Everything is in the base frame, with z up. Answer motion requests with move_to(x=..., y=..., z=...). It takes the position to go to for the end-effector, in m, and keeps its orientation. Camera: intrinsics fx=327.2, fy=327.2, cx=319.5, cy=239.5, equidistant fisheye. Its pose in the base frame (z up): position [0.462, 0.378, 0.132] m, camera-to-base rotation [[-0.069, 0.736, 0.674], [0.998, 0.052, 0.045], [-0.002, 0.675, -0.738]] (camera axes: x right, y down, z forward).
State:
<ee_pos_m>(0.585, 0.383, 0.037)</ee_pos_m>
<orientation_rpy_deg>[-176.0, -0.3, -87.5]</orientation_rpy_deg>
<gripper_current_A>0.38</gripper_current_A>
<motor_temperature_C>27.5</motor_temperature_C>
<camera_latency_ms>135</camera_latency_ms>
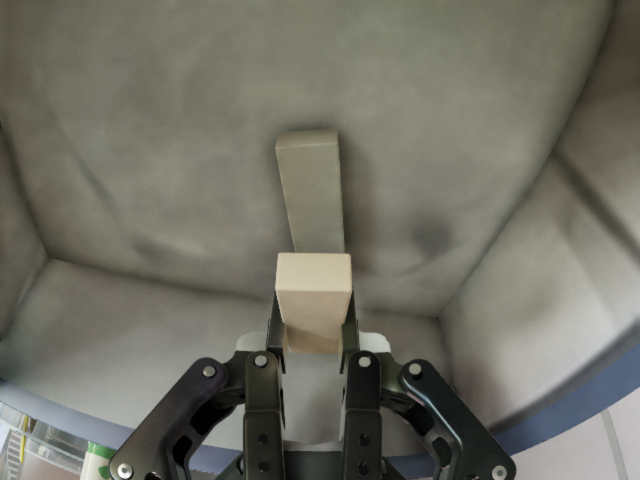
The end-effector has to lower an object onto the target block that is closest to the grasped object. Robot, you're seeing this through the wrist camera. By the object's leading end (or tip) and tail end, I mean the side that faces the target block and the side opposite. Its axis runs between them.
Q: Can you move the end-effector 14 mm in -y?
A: move_to(x=0.585, y=0.369, z=0.037)
